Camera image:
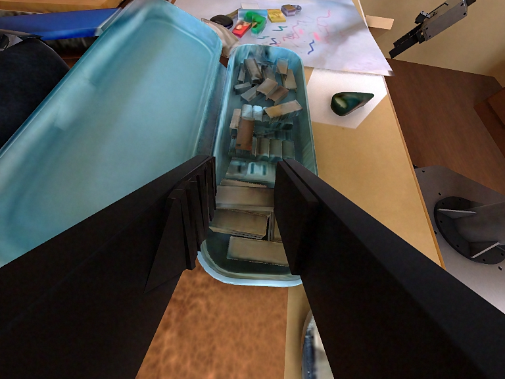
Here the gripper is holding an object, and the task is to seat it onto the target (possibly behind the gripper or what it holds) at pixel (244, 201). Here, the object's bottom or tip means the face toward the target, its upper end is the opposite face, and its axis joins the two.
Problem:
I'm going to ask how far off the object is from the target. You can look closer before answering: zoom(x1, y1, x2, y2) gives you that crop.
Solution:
zoom(190, 150, 300, 260)
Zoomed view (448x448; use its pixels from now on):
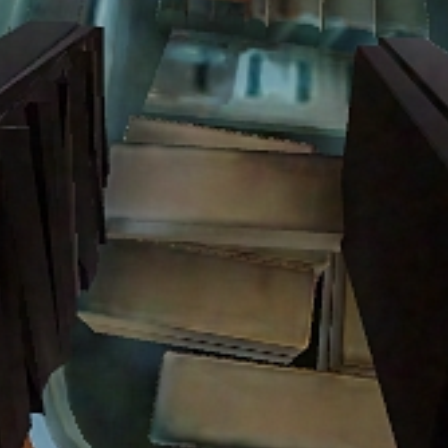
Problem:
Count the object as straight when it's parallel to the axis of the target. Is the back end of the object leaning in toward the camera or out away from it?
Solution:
away
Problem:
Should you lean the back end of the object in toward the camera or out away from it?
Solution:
toward
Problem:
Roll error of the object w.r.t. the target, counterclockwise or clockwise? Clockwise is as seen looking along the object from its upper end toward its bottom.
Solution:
counterclockwise
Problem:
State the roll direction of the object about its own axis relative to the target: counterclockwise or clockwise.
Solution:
counterclockwise
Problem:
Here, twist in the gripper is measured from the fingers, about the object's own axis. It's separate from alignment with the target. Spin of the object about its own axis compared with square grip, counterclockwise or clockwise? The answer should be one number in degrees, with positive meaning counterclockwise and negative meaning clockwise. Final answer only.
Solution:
-1.6
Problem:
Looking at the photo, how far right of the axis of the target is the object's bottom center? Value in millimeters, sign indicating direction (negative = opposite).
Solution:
+0.4
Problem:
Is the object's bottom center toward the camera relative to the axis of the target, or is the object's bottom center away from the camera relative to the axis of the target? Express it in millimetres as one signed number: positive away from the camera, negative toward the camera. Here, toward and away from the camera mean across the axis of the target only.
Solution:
+0.4
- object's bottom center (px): [225, 205]
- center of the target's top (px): [222, 210]
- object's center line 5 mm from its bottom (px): [226, 190]
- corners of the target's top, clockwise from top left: [120, 155], [338, 192], [330, 268], [100, 229]
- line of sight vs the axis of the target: 18.9 degrees
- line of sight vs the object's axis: 24.7 degrees
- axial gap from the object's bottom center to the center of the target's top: 1.3 mm
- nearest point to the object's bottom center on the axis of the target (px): [222, 207]
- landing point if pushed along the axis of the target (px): [225, 208]
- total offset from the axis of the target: 0.6 mm
